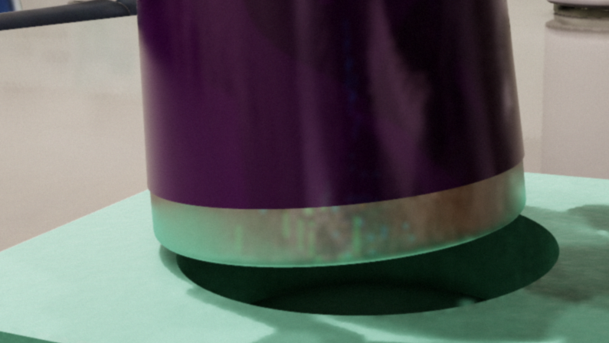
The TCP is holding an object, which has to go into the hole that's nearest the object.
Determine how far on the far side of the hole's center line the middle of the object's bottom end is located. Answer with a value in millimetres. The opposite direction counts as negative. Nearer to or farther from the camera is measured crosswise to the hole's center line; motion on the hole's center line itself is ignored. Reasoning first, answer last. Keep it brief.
Lower end at (339, 215), hole at (366, 243)
Gap along the axis ≈ 5.1 mm
Pushed straight in, it lands at (340, 236)
Its miss has a component of 7.4 px farther from the camera
Scale that way ≈ 1.38 px/mm
Offset = 7.4 / 1.38 = 5.4 mm
Answer: 5.4
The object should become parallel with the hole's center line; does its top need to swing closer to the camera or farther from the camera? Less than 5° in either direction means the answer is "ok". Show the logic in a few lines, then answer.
Lower end at (339, 215)
30 mm back along its center line: (328, 83)
If it were straight, that would be at (336, 84)
The difference has a component of 1.3 px farther from the camera
At about 0.77 px/mm, that's 1.3 / 0.77 = 1.7 mm
Its top leans asin(1.7 / 30) = 3° that way, so its lower end points closer to the camera
Answer: ok
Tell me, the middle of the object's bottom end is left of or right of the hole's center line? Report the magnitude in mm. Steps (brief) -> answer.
Lower end at (339, 215), hole at (366, 243)
Gap along the axis ≈ 5.1 mm
Pushed straight in, it lands at (340, 236)
Its miss has a component of 26.1 px left
Scale that way ≈ 4.42 px/mm
Offset = 26.1 / 4.42 = 5.9 mm
Answer: left, 5.9 mm
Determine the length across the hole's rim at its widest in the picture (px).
383 px
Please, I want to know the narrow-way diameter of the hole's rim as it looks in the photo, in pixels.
122 px
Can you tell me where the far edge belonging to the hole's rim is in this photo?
(363, 192)
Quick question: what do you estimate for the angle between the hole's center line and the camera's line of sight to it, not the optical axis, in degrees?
72°
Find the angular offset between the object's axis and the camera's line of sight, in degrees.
76°
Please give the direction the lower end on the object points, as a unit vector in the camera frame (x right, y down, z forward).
[0.08, 0.97, 0.23]
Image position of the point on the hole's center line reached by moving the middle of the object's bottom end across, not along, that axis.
(366, 221)
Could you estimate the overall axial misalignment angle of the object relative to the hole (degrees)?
5°
